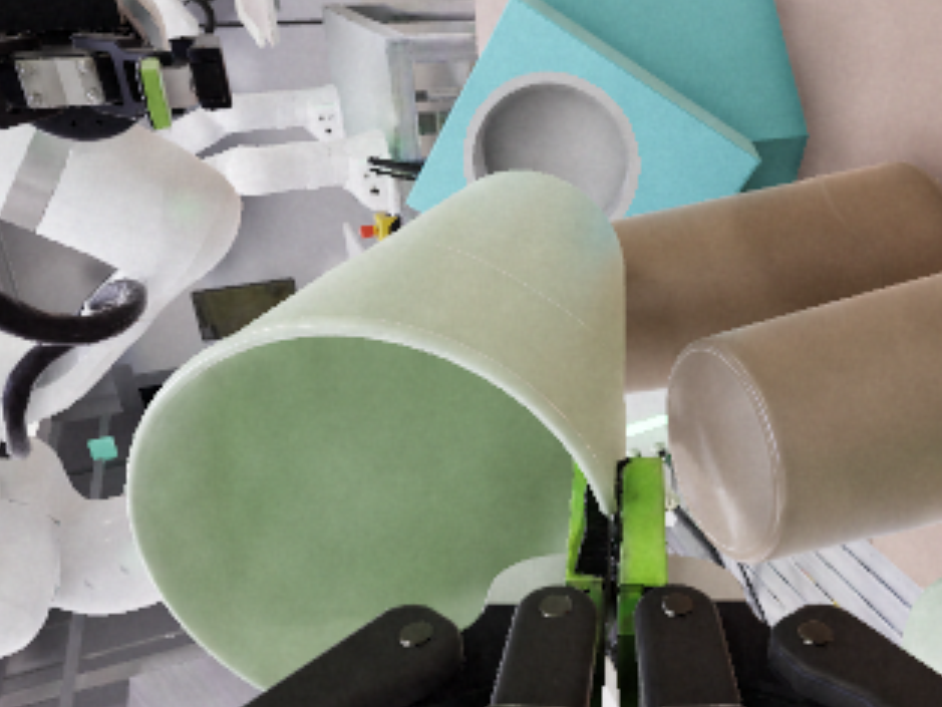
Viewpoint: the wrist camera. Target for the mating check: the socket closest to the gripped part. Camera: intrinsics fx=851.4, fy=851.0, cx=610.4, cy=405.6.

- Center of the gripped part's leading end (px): (527, 267)
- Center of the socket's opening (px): (551, 165)
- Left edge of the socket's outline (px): (472, 165)
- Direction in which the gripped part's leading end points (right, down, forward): [0.08, -0.46, 0.88]
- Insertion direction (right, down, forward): [0.03, -0.49, 0.87]
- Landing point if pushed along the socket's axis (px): (555, 179)

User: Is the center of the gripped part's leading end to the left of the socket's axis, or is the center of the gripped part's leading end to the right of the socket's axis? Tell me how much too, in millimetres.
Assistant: Right, 2 mm

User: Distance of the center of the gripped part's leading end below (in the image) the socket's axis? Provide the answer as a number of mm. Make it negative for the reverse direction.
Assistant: 6

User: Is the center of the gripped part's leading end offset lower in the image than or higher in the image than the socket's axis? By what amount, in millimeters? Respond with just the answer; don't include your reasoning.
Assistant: Lower, 6 mm

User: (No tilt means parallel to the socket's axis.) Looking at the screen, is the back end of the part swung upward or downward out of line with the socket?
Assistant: upward

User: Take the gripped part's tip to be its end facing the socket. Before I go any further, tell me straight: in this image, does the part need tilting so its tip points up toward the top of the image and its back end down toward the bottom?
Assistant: Yes

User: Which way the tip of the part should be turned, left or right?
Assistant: It should be turned to the left.

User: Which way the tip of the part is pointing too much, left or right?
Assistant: It points too much to the right.
